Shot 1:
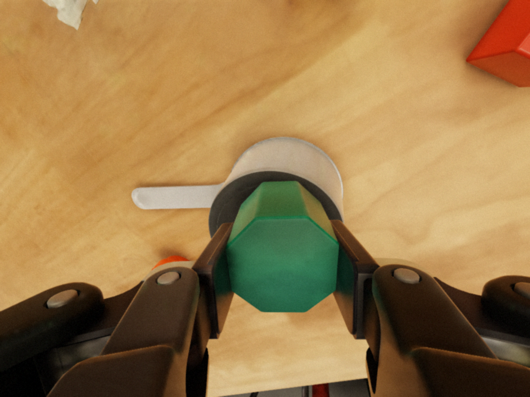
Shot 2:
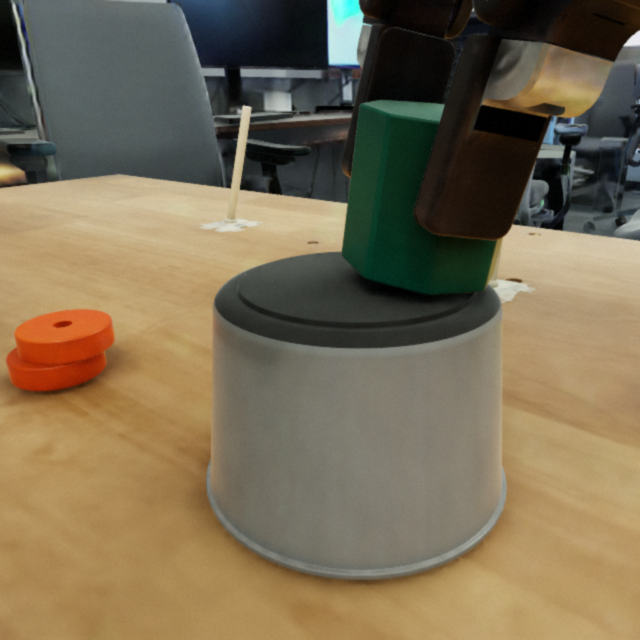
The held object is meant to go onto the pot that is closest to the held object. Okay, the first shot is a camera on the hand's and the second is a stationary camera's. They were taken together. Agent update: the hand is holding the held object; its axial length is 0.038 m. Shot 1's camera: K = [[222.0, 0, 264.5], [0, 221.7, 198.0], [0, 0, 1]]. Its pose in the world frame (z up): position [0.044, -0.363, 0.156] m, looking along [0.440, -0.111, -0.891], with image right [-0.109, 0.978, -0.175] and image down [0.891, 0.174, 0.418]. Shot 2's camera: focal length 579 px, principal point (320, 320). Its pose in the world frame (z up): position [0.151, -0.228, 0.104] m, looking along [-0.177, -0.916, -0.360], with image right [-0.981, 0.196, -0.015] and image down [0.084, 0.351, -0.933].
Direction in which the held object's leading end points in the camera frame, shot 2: [-0.10, 0.89, 0.45]
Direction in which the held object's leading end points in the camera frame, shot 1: [0.05, -0.35, 0.93]

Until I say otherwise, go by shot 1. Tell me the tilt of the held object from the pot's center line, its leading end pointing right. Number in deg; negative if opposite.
-6.4

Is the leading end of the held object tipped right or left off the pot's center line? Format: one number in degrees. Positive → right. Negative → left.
-6.4

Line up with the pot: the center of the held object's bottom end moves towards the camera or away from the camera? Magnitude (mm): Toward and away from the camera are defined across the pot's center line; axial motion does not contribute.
Away, 16 mm
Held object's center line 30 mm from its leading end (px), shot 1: (281, 255)
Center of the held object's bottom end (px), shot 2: (417, 264)
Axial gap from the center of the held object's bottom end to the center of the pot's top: 4 mm
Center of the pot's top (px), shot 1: (272, 239)

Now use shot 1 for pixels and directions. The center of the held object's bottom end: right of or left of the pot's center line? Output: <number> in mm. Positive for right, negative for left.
+2

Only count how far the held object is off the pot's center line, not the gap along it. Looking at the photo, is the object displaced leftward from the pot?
No
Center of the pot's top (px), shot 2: (355, 280)
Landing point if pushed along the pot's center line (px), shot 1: (281, 214)
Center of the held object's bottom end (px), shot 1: (280, 218)
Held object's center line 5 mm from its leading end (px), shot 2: (420, 246)
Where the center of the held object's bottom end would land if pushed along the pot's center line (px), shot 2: (416, 278)
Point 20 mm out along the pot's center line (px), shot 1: (265, 265)
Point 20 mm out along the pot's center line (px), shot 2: (356, 203)

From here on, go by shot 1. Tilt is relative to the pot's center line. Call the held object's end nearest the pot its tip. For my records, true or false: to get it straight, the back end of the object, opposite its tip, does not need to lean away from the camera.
False
